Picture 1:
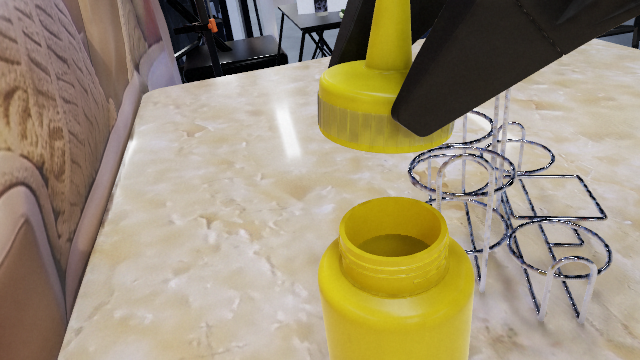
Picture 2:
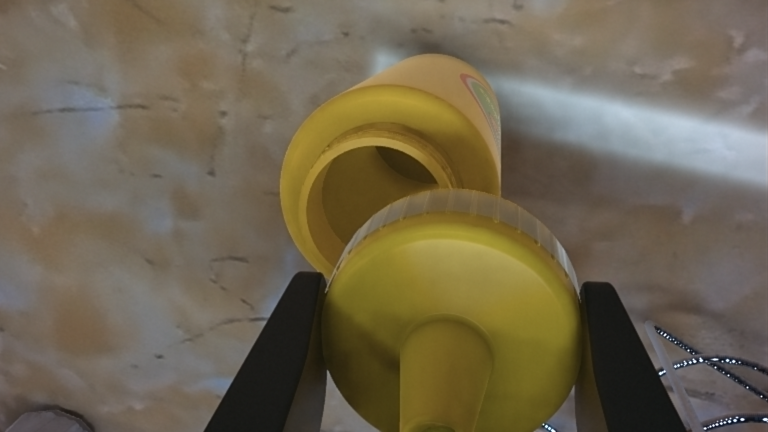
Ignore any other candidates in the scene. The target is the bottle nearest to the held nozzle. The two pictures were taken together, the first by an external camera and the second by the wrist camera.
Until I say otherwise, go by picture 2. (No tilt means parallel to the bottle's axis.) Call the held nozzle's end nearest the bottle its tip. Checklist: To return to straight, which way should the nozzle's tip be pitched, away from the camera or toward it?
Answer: The tip should be pitched 6° away from the camera.
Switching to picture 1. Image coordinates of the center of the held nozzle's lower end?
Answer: [384, 126]
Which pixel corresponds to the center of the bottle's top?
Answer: [392, 225]
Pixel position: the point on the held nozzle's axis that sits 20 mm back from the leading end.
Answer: [389, 56]
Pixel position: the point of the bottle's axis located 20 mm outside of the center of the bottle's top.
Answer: [389, 163]
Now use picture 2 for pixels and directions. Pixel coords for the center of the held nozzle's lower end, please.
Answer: [454, 300]
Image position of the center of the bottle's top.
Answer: [375, 216]
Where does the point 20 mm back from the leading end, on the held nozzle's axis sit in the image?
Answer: [445, 368]
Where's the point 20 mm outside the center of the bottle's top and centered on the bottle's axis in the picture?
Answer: [357, 247]
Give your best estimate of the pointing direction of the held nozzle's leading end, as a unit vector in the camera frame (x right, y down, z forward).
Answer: [0.15, -0.36, 0.92]
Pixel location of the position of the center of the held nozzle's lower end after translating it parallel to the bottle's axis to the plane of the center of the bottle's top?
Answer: [461, 256]
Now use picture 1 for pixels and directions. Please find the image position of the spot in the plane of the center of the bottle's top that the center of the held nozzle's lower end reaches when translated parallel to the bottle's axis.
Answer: [387, 191]
